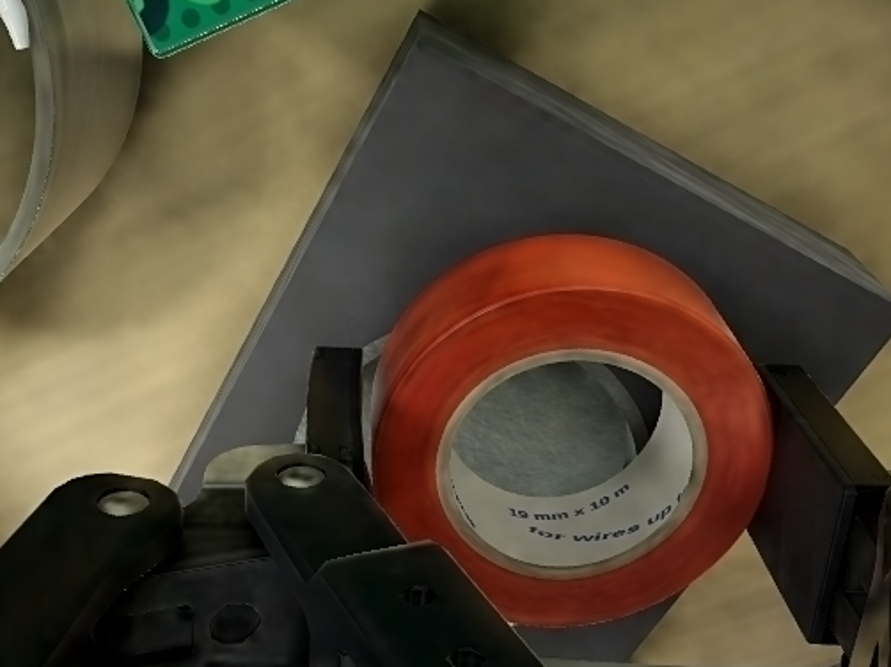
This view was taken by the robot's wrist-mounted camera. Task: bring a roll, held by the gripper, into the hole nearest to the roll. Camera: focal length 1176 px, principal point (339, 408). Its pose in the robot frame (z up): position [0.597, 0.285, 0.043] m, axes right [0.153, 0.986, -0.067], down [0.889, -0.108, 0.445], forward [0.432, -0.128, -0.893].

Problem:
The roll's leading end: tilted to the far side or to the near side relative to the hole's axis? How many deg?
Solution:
2° to the near side
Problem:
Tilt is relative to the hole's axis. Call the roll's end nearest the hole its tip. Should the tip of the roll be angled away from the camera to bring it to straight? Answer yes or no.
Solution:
yes
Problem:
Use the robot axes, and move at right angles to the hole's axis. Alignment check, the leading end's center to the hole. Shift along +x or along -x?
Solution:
+x
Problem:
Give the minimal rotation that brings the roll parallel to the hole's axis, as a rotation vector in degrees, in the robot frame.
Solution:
[2, -2, 0]
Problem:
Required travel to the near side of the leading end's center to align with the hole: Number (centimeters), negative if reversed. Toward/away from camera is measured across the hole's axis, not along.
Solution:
-1.79
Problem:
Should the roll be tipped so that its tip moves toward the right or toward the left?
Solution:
Its tip should move toward the right.
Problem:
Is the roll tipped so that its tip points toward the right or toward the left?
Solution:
Its tip points toward the left.
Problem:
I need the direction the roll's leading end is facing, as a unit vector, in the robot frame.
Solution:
[-0.04, -0.03, -1.00]
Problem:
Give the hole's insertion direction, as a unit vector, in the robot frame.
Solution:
[0.00, 0.00, -1.00]
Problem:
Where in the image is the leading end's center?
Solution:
(551, 404)
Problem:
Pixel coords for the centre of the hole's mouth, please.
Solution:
(468, 484)
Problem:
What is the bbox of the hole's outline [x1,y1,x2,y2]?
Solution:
[303, 331, 637, 620]
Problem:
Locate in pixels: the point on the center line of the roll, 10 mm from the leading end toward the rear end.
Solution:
(561, 437)
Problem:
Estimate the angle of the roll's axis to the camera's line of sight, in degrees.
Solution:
29
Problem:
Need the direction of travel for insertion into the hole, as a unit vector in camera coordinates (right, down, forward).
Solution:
[0.07, -0.45, 0.89]
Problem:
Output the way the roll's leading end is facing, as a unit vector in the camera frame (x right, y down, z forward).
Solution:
[0.03, -0.47, 0.88]
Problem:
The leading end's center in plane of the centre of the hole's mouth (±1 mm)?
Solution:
No
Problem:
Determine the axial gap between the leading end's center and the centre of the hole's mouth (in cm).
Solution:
1.02
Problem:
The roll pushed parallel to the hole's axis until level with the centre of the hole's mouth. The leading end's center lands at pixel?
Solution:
(545, 375)
